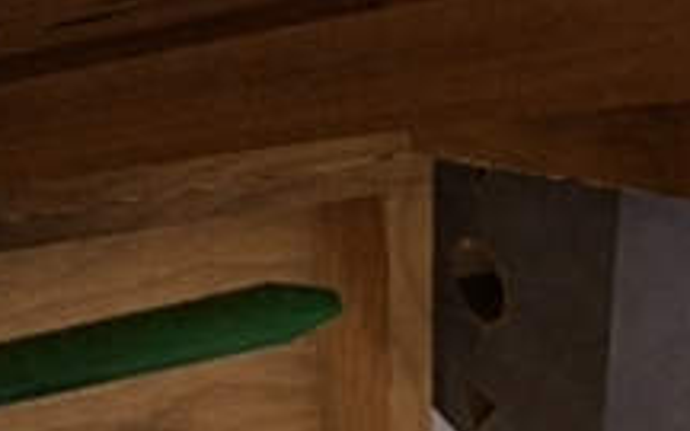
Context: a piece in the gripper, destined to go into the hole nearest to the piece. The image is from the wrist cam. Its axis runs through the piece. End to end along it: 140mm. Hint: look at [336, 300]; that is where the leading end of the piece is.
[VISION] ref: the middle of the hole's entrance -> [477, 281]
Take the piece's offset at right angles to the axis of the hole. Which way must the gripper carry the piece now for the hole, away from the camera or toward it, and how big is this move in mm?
Away from the camera, 5 mm.
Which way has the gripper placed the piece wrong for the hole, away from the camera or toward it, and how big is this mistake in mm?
Toward the camera, 5 mm.
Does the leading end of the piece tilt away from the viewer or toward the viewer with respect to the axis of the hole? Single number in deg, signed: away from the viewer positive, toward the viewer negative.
6
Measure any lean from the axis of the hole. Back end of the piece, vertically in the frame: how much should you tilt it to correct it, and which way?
5°, up
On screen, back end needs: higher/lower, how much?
Higher, 5°
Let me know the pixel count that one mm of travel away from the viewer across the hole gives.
3.8
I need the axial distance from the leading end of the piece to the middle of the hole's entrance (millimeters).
19
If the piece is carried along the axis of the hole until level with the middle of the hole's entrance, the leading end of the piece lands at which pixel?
[496, 278]
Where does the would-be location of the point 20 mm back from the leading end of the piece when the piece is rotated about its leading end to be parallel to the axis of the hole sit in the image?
[183, 321]
